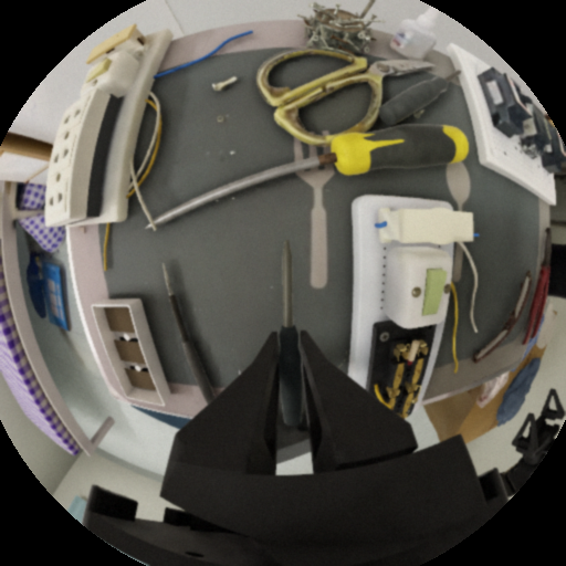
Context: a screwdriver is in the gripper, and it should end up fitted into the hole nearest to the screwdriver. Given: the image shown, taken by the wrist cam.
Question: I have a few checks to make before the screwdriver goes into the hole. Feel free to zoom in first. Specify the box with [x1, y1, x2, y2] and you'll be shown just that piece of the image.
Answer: [250, 360, 370, 480]
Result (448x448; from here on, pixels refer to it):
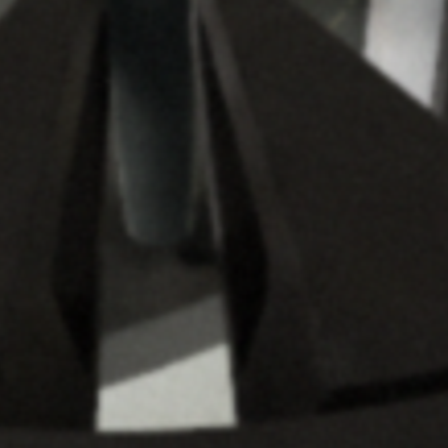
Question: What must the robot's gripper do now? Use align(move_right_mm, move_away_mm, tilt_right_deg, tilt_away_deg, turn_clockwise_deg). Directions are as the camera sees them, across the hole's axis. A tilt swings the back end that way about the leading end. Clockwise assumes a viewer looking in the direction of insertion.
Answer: align(7.0, 0.2, 0, -9, 0)
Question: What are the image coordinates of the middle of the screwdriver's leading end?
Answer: (160, 233)
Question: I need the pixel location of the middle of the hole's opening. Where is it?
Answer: (202, 234)
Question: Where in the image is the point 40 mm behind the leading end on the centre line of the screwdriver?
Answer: (153, 29)
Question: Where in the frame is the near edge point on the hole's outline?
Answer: (203, 266)
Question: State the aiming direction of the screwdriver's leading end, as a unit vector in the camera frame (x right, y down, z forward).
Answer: [0.05, 0.99, 0.10]
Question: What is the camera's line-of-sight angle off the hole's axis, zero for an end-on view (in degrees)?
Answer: 39°
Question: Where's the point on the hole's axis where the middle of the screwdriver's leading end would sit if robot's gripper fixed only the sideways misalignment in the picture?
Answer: (202, 231)
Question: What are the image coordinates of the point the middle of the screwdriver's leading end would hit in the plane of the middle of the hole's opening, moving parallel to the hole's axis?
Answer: (160, 236)
